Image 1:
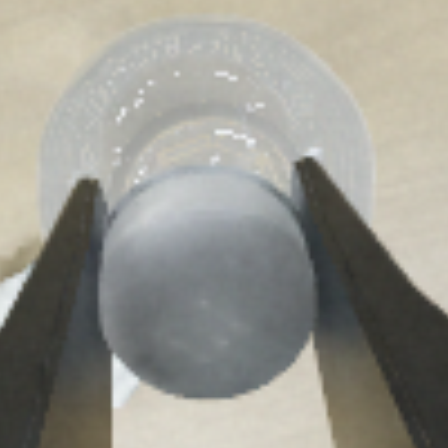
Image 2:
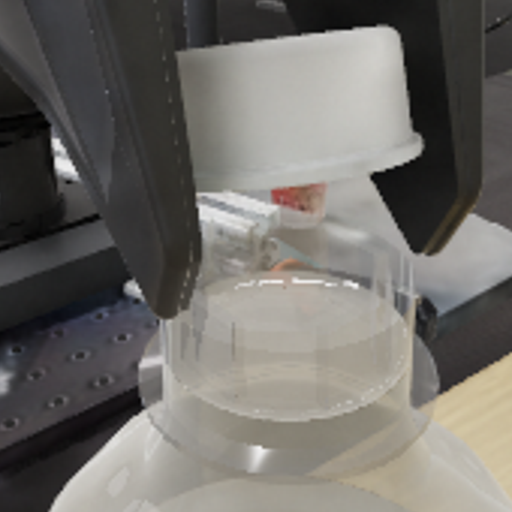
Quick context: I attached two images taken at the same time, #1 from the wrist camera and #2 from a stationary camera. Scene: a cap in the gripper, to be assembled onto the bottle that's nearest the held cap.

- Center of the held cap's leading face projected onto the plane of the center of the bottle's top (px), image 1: (202, 255)
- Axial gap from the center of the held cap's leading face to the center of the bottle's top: 9 mm
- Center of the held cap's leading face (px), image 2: (276, 163)
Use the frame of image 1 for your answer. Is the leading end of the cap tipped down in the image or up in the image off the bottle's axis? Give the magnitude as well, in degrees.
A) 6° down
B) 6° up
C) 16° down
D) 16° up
D
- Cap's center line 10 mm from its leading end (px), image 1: (207, 300)
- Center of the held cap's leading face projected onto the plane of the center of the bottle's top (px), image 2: (277, 240)
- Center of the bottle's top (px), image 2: (285, 270)
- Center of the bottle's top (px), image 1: (212, 212)
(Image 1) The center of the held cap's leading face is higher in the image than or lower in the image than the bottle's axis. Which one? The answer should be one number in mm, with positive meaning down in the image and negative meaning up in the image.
6
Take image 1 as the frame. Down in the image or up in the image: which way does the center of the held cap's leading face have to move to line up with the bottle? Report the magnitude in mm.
6 mm up
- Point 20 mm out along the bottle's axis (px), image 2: (285, 75)
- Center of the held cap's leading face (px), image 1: (204, 265)
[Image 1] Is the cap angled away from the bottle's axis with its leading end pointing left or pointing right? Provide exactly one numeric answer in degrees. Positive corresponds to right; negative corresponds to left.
-1
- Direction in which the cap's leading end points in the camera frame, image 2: [0.12, 0.98, 0.12]
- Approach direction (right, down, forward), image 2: [0.04, 0.92, 0.38]
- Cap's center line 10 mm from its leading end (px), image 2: (265, 64)
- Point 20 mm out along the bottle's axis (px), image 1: (217, 231)
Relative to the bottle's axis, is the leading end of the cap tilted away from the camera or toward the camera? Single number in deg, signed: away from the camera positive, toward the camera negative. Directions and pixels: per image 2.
-15
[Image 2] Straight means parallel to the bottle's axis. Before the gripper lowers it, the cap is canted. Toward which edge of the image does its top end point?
Left
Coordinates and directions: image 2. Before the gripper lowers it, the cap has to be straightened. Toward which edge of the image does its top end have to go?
Right
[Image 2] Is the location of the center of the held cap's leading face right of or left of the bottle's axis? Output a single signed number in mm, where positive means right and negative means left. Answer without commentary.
-1
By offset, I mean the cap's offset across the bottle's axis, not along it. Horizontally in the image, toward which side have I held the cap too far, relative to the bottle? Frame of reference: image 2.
The left.
